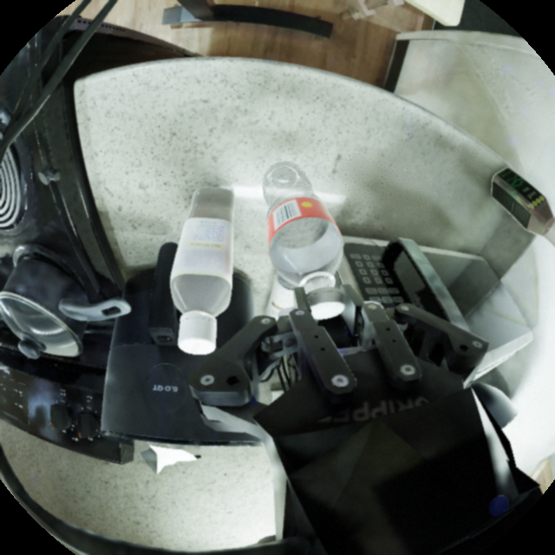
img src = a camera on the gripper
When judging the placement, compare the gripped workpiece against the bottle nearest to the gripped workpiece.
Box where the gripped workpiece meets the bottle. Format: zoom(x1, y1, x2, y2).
zoom(260, 240, 360, 340)
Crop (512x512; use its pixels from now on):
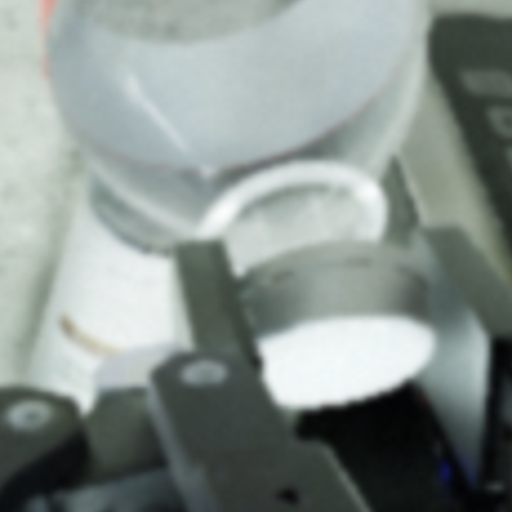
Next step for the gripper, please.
Swing the gripped workpiece's tail end 6° to the right and 6° toward the viewer, pivoting on its leading end. Shift the gripped workpiece 1.8 mm to the left and 4.5 mm away from the viewer. Then push it straight on.
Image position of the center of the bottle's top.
x=308, y=285
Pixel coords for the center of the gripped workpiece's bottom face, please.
x=323, y=291
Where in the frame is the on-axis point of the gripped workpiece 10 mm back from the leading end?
x=334, y=357
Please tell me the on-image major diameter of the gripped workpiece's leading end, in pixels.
206
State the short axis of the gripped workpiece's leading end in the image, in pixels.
95
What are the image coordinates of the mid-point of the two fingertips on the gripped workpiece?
x=316, y=295
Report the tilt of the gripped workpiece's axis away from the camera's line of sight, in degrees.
62
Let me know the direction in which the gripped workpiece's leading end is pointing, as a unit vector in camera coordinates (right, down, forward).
[-0.06, -0.83, 0.55]
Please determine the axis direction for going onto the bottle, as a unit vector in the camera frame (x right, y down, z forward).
[-0.12, -0.74, 0.66]
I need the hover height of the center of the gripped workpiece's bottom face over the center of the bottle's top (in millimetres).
4.7
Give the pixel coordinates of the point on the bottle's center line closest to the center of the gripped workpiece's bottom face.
x=316, y=312
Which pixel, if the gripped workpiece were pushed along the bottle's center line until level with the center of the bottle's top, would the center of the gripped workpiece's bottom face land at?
x=315, y=264
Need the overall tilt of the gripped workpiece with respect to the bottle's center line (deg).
8
